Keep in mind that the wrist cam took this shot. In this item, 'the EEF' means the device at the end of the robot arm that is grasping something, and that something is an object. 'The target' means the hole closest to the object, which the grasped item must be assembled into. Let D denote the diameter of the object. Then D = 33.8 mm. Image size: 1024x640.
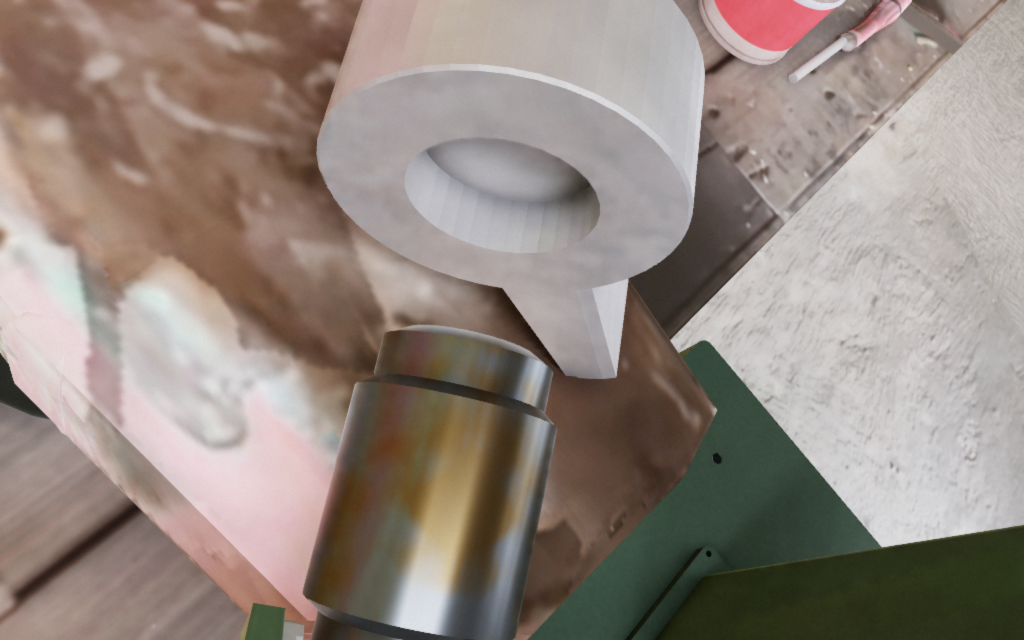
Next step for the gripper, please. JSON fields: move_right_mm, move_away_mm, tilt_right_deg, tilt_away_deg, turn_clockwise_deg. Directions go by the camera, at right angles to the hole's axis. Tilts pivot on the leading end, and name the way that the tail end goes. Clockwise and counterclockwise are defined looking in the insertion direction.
{"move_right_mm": 0.2, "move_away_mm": -4.8, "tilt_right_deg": 1, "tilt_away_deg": -13, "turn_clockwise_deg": 0}
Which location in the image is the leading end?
[470, 343]
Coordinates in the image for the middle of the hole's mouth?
[501, 200]
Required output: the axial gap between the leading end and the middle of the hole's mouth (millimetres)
26.0 mm
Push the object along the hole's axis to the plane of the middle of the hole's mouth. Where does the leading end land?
[497, 215]
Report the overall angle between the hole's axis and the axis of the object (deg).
13°
